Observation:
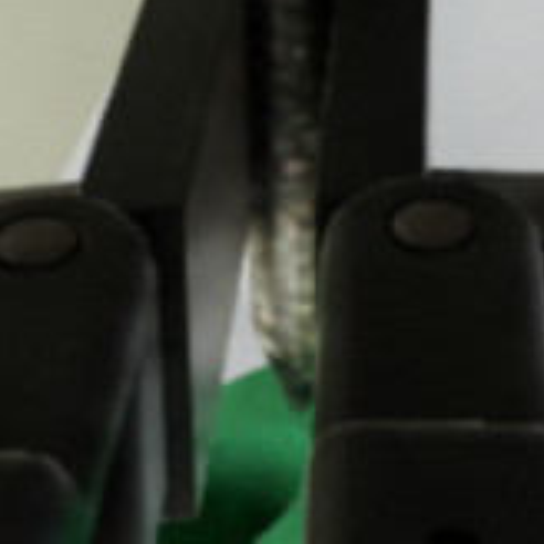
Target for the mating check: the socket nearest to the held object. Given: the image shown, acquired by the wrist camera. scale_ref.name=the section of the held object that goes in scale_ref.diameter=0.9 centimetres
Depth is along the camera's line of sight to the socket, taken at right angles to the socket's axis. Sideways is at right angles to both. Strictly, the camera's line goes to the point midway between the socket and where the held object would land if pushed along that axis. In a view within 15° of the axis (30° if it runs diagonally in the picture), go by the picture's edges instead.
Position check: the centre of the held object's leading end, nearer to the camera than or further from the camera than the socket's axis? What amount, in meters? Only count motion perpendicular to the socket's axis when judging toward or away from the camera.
0.002 m further
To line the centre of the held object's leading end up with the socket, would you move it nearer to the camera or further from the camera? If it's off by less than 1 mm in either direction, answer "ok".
nearer
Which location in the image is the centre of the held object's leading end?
(299, 408)
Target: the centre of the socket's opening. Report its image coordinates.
(228, 494)
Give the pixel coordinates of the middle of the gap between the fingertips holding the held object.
(299, 66)
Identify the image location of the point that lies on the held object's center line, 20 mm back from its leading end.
(297, 182)
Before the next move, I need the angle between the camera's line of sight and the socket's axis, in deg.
59
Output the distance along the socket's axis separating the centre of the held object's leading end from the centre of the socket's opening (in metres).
0.001
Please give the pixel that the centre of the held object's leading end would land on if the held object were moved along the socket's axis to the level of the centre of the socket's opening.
(305, 419)
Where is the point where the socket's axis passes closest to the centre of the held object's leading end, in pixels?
(222, 483)
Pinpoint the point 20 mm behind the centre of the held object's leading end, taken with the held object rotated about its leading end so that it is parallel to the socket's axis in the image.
(183, 206)
